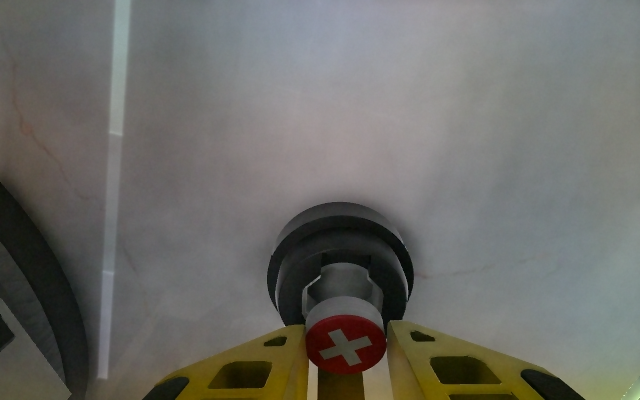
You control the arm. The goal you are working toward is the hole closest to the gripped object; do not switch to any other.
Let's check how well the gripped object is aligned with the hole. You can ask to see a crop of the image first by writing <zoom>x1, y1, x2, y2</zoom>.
<zoom>260, 210, 440, 390</zoom>
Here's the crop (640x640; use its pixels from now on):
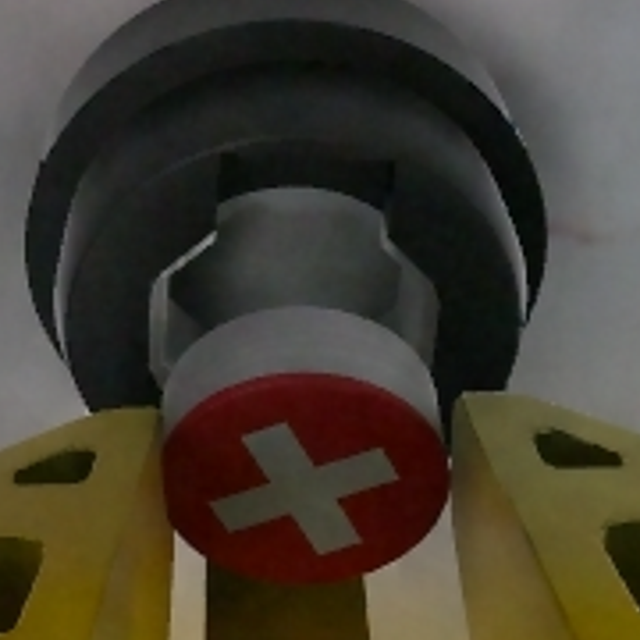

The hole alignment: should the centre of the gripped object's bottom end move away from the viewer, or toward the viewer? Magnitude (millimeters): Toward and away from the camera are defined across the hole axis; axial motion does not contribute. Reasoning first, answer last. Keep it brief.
Leading end at [298, 407], hole at [293, 320]
Gap along the axis ≈ 11.8 mm
Pushed straight in, it lands at [290, 315]
Its miss has a component of 4.5 px toward the viewer
Scale that way ≈ 9.29 px/mm
Offset = 4.5 / 9.29 = 0.5 mm
So: 0.5 mm away

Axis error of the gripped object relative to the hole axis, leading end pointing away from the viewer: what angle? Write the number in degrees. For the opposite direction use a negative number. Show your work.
If it were straight, the gripped object would be seen about 41° from end-on
It's seen about 47° from end-on
Its rear end leans 47 - 41 = 6° away from the viewer, so its leading end points toward the viewer
So: -6

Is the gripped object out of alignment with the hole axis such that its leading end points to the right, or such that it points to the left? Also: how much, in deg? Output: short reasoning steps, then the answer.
Leading end at [298, 407]
10 mm back along its center line: [304, 513]
If it were straight, that would be at [307, 502]
The difference has a component of 4.1 px to the left
At about 13.71 px/mm, that's 4.1 / 13.71 = 0.3 mm
Its rear end leans asin(0.3 / 10) = 2° that way, so its leading end points to the right
So: 2 degrees right
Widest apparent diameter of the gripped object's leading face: 273 px
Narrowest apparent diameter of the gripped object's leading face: 198 px
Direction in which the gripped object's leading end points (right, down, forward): [0.02, -0.45, 0.89]
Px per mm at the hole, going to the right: 11.2
